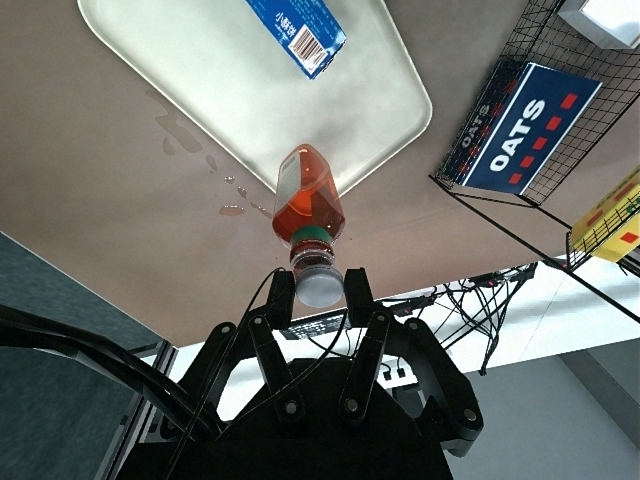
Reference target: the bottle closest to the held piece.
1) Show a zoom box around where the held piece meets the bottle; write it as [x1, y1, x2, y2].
[260, 240, 360, 340]
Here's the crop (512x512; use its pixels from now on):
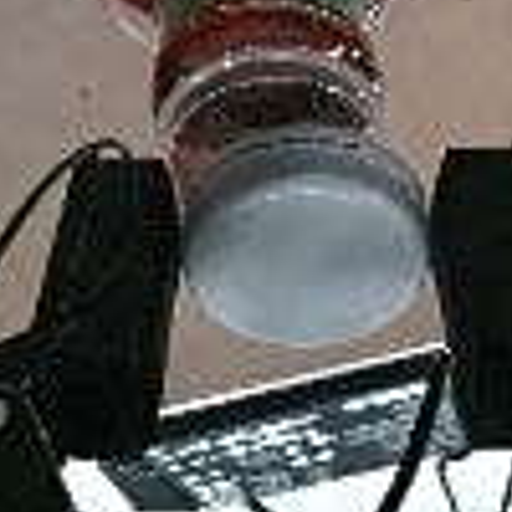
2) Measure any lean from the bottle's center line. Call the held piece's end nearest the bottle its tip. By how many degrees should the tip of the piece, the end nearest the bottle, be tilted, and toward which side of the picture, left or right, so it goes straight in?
4° to the left
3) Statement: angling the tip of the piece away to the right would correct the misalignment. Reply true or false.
false
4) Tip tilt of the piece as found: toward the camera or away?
As found, the tip is tilted 4° away from the camera.
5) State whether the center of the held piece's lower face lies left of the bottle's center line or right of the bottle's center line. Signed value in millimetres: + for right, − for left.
4.7
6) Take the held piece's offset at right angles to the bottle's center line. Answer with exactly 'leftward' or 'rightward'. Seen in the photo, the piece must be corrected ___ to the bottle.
leftward
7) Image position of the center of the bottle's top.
(275, 198)
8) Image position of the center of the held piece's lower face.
(305, 216)
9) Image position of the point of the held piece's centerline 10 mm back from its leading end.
(305, 262)
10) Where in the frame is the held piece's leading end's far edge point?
(311, 298)
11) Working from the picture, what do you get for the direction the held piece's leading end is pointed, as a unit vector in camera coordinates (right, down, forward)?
[-0.01, -0.58, 0.81]
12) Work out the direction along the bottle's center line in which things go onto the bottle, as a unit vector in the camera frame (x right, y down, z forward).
[-0.08, -0.63, 0.77]
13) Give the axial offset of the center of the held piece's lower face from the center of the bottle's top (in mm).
6.0
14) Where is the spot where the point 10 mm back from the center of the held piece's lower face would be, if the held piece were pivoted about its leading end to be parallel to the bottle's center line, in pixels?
(310, 265)
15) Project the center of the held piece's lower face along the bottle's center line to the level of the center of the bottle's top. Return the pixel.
(302, 188)
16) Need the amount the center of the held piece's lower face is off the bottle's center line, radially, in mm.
5.0
